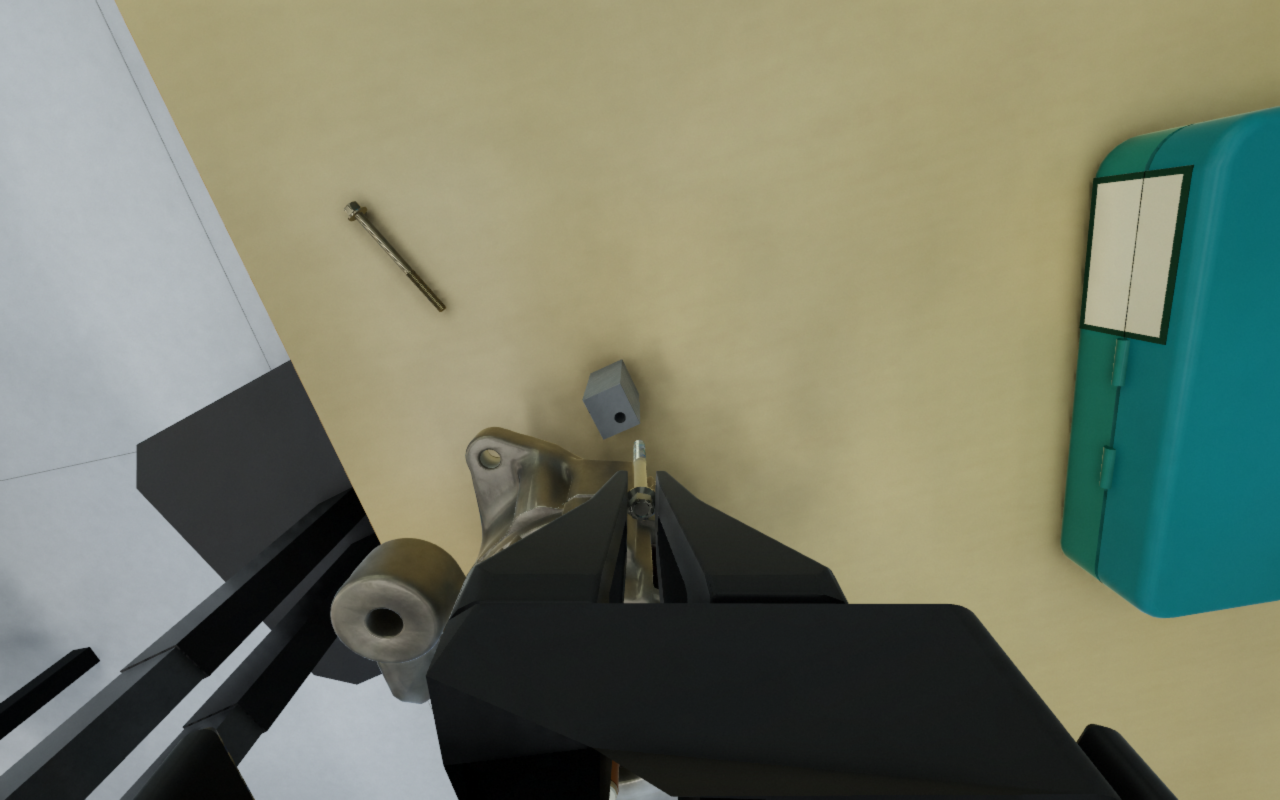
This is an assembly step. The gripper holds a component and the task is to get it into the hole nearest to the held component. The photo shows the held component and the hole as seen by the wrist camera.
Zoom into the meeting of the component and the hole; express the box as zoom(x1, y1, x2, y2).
zoom(580, 380, 680, 480)
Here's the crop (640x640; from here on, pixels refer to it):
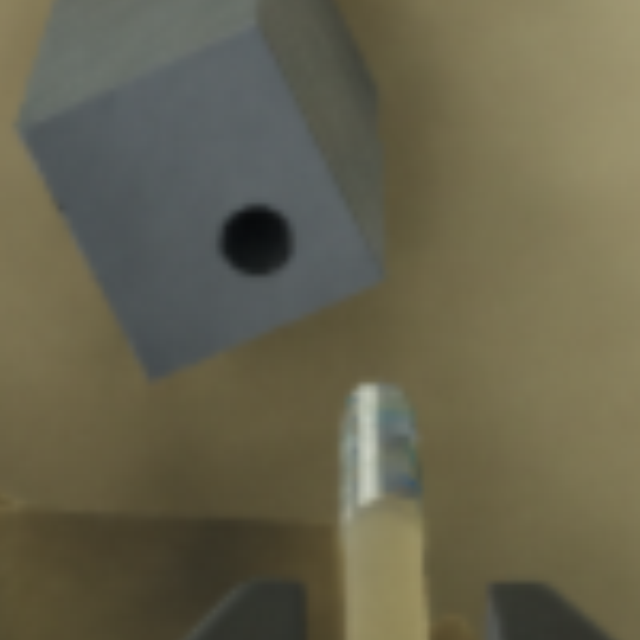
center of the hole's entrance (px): (257, 241)
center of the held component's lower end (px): (379, 414)
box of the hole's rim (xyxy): [219, 206, 294, 275]
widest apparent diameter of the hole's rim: 75 px
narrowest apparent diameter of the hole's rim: 69 px
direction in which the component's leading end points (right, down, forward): [-0.01, -0.21, 0.98]
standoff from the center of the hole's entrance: 27.1 mm
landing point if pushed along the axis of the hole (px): (373, 266)

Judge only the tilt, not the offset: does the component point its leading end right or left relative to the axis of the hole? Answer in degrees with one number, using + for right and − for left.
0

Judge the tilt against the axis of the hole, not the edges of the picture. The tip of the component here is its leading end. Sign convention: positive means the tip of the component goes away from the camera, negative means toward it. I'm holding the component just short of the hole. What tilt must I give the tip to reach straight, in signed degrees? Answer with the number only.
-7

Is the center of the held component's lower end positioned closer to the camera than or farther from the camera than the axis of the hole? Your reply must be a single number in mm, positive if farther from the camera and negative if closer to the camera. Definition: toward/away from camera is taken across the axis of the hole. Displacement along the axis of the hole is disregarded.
+1.9

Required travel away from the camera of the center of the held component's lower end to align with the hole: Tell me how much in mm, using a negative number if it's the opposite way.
-1.9
